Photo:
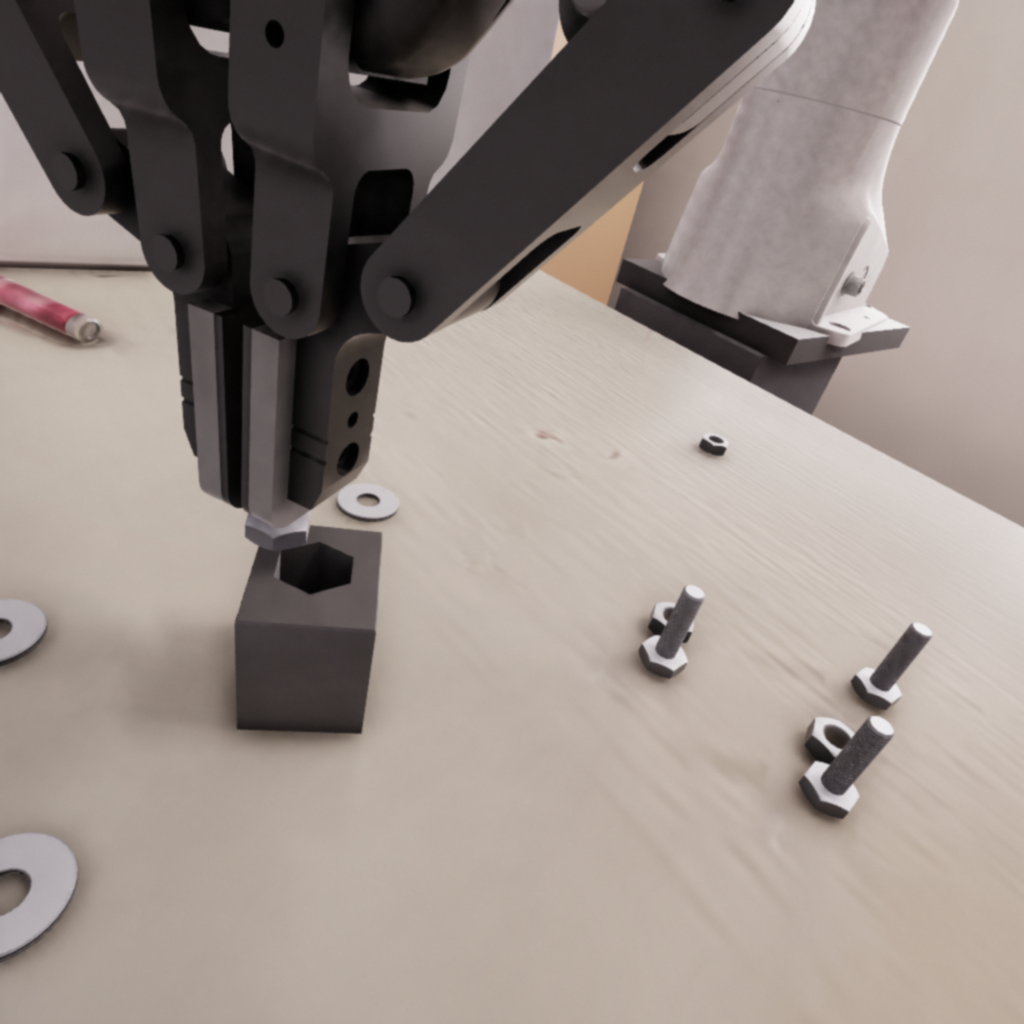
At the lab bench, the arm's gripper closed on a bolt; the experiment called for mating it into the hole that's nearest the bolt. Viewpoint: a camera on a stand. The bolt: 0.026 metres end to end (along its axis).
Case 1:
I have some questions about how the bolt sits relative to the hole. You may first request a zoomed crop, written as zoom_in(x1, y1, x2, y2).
zoom_in(140, 410, 450, 720)
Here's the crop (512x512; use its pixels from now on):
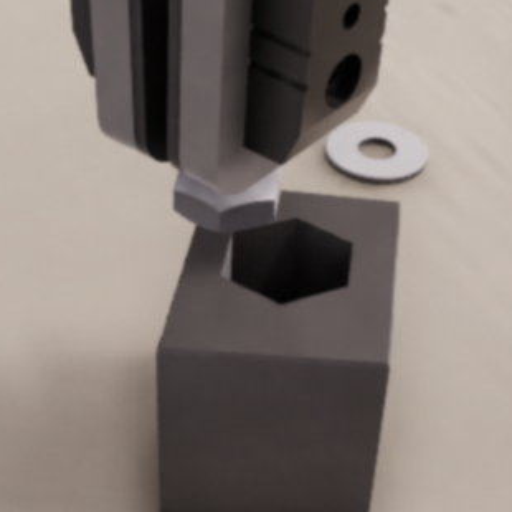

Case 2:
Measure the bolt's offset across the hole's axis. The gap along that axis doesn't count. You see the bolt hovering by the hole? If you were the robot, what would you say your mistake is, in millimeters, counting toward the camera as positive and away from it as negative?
-2 mm

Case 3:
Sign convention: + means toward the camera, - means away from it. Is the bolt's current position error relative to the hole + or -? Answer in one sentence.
The error is -.

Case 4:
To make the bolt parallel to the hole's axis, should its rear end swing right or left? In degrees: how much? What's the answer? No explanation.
0°

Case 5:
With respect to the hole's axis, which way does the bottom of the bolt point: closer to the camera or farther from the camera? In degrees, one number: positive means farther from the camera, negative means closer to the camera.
1
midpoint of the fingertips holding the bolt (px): (226, 83)
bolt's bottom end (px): (228, 201)

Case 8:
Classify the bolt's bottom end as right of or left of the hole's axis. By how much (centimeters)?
left, 0.8 cm

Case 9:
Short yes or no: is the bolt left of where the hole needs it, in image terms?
Yes
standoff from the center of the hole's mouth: 0.8 cm
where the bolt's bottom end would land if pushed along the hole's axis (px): (227, 247)
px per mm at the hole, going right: 8.1
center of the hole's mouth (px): (289, 258)
